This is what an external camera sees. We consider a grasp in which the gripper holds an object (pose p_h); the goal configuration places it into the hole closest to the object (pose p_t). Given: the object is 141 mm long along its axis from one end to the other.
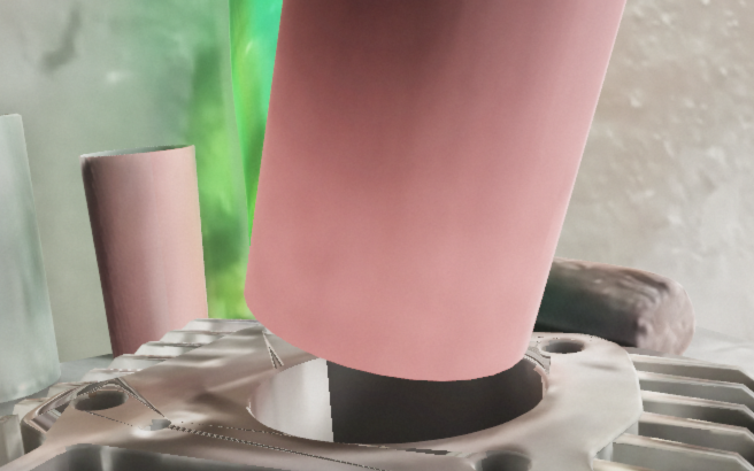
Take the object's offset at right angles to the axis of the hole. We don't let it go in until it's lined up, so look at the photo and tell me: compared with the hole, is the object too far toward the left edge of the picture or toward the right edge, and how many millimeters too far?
Toward the left edge, 0.6 mm
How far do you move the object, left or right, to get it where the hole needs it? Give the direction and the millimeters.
0.6 mm right
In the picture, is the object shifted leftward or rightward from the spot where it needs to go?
It's shifted leftward.
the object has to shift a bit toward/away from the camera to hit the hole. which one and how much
toward, 1.2 mm
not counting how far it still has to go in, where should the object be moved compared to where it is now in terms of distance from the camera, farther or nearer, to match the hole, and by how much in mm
nearer, 1.2 mm
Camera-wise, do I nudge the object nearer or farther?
nearer
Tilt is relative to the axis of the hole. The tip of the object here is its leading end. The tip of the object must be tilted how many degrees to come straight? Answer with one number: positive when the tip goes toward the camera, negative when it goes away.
+9°
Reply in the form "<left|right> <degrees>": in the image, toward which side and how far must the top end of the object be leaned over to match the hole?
left 15
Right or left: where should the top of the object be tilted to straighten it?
left
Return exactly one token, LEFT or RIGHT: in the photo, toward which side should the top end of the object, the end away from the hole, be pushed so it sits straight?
LEFT
